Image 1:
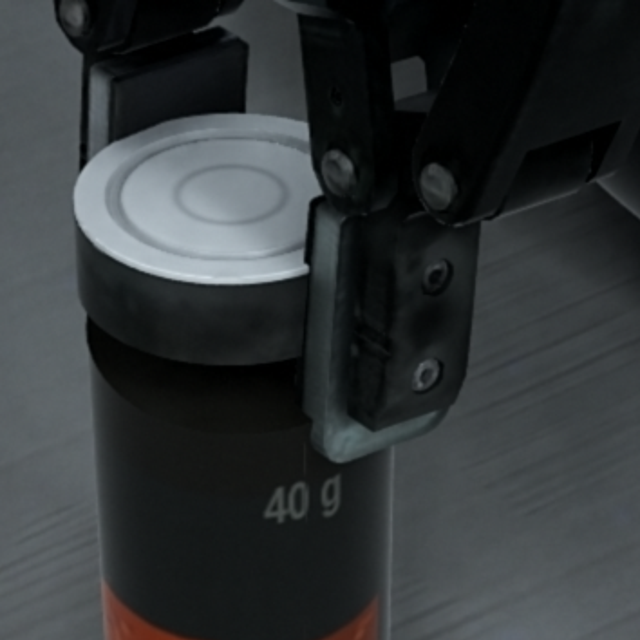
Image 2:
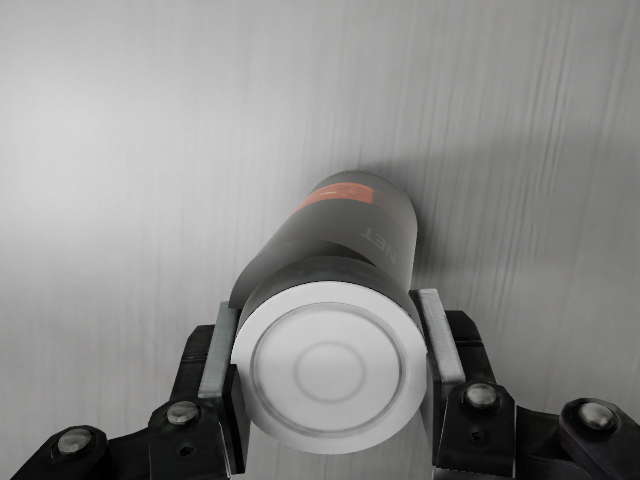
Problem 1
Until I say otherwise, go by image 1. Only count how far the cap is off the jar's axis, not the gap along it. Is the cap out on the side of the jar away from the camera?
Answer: Yes
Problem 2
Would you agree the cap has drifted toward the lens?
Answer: No
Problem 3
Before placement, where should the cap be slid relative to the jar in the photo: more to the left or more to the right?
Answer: It should be slid more to the right.
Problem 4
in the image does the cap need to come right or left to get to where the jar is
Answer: right
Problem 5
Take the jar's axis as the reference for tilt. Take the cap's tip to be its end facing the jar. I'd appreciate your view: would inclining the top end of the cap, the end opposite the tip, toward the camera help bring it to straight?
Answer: Yes
